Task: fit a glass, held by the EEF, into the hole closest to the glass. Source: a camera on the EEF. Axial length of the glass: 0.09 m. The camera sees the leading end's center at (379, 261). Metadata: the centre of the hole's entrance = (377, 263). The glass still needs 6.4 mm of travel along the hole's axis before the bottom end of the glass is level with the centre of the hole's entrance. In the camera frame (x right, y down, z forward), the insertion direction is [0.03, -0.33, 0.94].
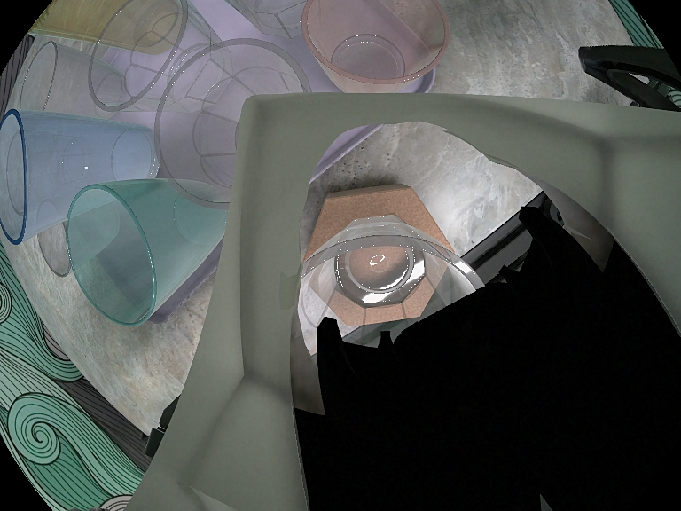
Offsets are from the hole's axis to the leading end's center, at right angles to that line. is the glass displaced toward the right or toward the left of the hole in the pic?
toward the right
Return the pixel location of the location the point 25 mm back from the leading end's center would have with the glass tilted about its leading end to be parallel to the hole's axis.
(383, 277)
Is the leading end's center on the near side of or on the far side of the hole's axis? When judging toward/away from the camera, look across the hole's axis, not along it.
near side
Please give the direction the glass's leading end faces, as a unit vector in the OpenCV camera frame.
[0.11, -0.32, 0.94]
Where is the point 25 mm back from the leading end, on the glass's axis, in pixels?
(380, 277)
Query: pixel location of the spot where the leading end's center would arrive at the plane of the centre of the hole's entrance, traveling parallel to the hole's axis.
(378, 258)
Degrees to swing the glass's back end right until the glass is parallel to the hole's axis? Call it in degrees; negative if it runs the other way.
4.3
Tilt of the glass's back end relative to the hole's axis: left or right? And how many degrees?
4.3° left
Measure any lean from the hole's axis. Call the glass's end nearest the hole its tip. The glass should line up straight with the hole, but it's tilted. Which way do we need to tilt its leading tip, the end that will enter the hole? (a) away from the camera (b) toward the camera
b
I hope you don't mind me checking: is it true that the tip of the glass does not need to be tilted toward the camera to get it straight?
No
